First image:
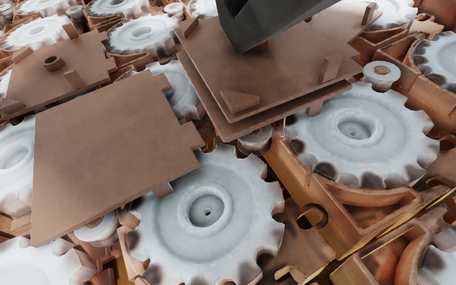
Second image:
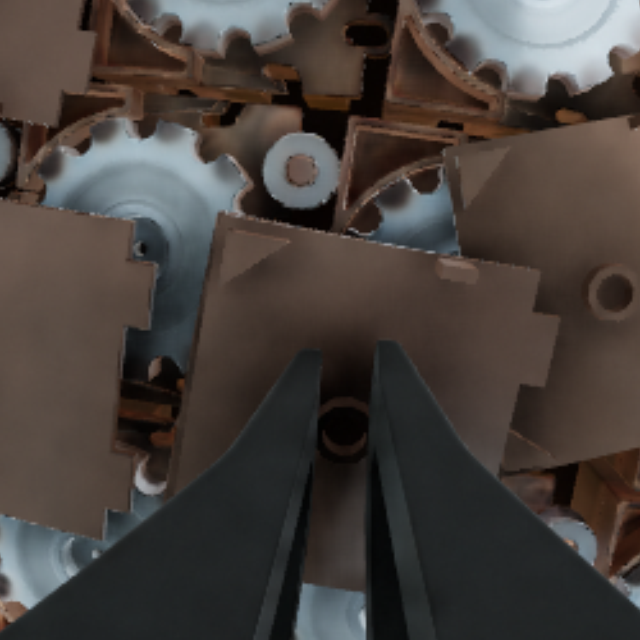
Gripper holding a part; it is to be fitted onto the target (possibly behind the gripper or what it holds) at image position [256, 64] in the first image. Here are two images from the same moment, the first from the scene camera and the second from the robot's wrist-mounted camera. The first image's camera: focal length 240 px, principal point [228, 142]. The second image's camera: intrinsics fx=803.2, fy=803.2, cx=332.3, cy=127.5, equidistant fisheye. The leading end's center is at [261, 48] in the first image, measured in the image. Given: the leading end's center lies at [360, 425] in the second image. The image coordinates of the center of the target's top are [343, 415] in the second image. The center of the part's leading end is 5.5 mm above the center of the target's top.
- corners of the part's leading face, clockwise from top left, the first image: [174, 33], [282, 0], [372, 68], [229, 124]
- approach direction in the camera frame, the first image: [0.14, 0.61, 0.78]
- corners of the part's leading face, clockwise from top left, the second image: [222, 212], [565, 274], [483, 601], [168, 549]
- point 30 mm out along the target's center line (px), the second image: [334, 475]
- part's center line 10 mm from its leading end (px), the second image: [361, 448]
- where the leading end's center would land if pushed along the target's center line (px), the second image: [361, 416]
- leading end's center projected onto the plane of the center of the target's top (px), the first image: [262, 61]

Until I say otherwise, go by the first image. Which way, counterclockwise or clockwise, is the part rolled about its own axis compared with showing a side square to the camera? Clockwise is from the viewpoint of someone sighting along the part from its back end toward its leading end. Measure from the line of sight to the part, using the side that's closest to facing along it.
counterclockwise

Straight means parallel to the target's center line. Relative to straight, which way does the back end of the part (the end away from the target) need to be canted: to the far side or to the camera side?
Far side

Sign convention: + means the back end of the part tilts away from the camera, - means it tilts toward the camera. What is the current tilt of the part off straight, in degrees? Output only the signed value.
-2

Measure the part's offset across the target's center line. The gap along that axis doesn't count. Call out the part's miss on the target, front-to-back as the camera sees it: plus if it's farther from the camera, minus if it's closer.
+1.7 mm

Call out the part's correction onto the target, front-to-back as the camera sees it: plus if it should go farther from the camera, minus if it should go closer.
-1.7 mm

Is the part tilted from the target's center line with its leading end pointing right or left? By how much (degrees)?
left, 4°

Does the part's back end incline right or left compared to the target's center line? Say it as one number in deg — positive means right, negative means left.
4

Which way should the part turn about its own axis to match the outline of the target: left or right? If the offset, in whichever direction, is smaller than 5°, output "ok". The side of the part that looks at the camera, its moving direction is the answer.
ok

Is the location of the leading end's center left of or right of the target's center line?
right

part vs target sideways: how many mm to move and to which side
2.3 mm, left

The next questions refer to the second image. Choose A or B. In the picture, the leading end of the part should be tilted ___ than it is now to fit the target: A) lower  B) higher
A

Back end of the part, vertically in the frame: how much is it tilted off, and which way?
4°, down
